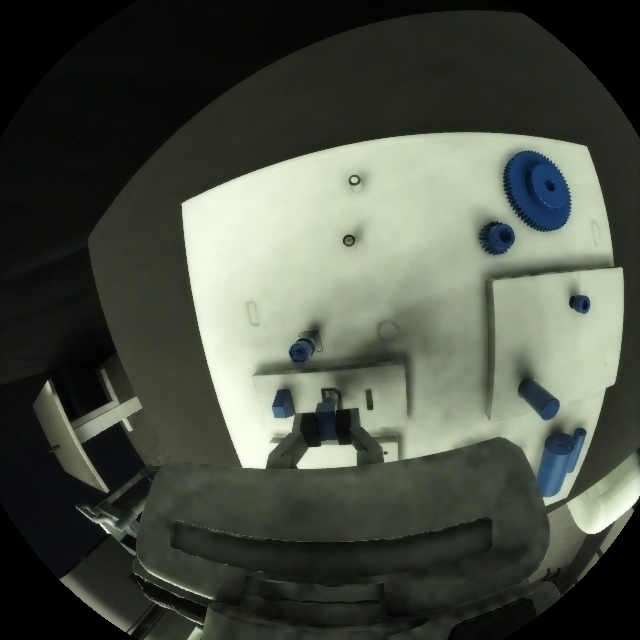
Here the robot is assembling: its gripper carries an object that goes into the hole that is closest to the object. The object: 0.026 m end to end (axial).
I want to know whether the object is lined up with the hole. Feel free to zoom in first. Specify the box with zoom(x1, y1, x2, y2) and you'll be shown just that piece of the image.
zoom(270, 380, 370, 480)
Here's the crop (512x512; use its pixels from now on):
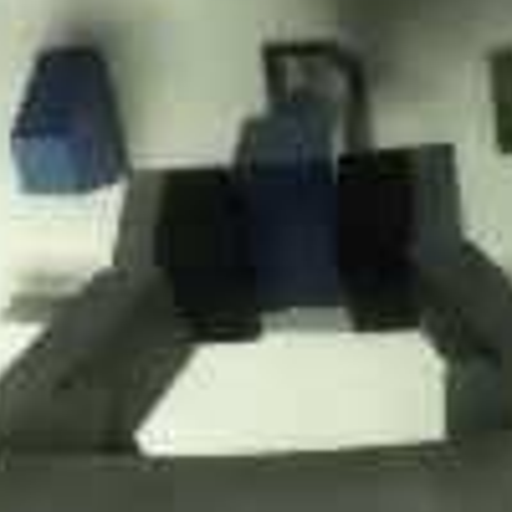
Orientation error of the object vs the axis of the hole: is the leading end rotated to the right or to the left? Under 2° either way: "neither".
Left
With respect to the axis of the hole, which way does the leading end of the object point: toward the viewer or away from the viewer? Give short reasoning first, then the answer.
Leading end at [310, 145]
20 mm back along its center line: [297, 218]
If it were straight, that would be at [278, 223]
The difference has a component of 11.3 px toward the viewer
At about 6.45 px/mm, that's 11.3 / 6.45 = 1.8 mm
Its tail end leans asin(1.8 / 20) = 5° that way, so its leading end points away from the viewer
So: Away
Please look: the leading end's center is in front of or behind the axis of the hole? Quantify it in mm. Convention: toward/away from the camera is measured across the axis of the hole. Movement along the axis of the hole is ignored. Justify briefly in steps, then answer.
Leading end at [310, 145], hole at [320, 110]
Gap along the axis ≈ 10.6 mm
Pushed straight in, it lands at [324, 110]
Its miss has a component of 1.8 px toward the viewer
Scale that way ≈ 5.89 px/mm
Offset = 1.8 / 5.89 = 0.3 mm
So: In front, 0.3 mm
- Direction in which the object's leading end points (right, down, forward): [0.12, -0.13, 0.99]
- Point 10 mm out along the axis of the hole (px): [306, 144]
